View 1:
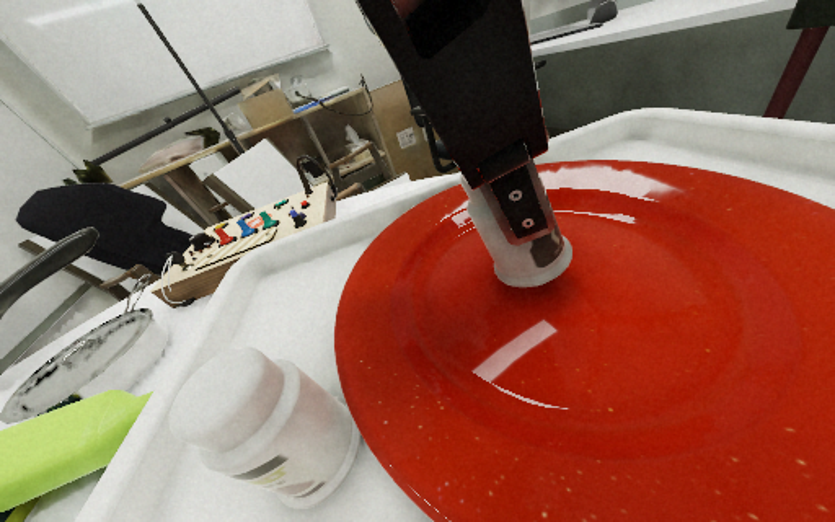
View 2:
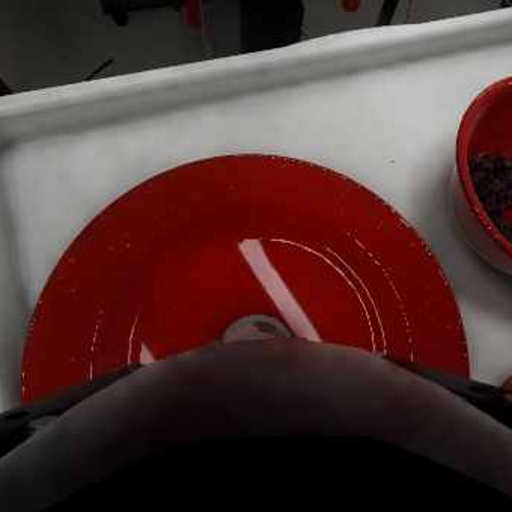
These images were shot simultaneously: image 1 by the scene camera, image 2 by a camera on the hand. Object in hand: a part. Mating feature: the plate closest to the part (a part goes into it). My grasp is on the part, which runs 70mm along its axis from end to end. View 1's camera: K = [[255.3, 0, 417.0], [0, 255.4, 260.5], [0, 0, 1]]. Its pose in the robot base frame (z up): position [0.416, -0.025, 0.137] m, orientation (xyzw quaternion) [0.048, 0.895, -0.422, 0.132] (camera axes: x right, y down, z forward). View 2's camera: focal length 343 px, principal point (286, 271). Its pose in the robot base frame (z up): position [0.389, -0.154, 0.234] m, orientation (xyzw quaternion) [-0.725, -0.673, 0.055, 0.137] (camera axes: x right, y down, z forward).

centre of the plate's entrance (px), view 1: (537, 268)
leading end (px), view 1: (530, 259)
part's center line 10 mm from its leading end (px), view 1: (525, 248)
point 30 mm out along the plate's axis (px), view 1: (538, 228)
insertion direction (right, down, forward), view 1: [0.28, 0.74, 0.61]
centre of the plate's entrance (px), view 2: (260, 346)
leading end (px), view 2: (257, 352)
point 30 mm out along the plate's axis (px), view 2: (262, 343)
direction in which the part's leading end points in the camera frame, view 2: [-0.10, 0.00, 1.00]
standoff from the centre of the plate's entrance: 5.9 mm
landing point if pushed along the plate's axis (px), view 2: (256, 352)
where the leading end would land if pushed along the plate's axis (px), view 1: (531, 266)
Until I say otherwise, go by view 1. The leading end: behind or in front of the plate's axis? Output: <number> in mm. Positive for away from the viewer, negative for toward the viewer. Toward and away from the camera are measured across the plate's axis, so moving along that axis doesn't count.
+1.2
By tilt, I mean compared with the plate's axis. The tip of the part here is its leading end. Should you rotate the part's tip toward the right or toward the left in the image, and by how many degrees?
Toward the left, 15.8°
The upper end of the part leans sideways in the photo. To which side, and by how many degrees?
Left, 15.8°
